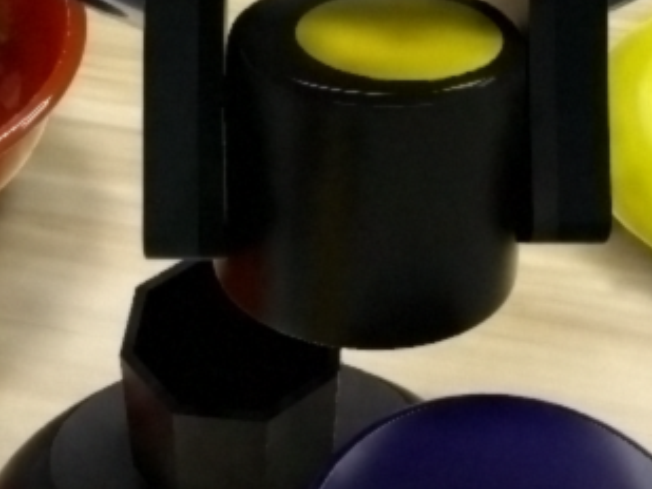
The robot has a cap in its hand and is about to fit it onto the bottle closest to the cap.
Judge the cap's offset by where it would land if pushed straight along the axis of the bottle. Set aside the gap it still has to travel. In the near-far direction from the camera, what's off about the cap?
It's too near the camera.
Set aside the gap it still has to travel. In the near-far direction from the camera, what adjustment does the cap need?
Move it farther from the camera.
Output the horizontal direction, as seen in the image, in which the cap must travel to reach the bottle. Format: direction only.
left
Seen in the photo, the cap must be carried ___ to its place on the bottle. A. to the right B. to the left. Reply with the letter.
B
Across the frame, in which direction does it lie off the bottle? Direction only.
right
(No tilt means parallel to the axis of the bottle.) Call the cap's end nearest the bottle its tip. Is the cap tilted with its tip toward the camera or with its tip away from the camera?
It's tilted 13° with its tip toward the camera.
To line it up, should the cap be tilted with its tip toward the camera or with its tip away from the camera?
Tilt it 13° with its tip away from the camera.
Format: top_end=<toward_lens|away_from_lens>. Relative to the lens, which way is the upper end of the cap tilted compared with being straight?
top_end=away_from_lens
